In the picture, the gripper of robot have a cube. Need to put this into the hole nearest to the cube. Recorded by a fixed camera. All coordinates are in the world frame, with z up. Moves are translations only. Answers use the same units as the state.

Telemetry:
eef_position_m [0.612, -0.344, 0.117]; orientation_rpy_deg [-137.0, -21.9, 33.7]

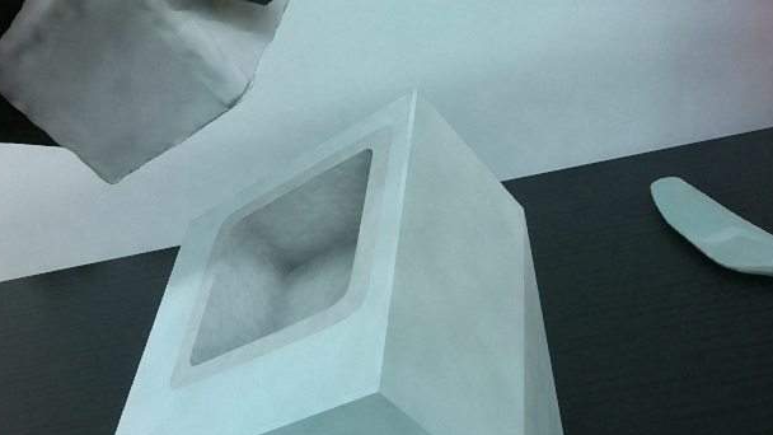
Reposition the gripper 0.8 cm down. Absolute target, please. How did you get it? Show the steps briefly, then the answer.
Now at [0.612, -0.344, 0.117]
Move by [0.000, 0.000, -0.008]
x: 0.612 + 0.000 = 0.612
y: -0.344 + 0.000 = -0.344
z: 0.117 - 0.008 = 0.109
=> [0.612, -0.344, 0.109]
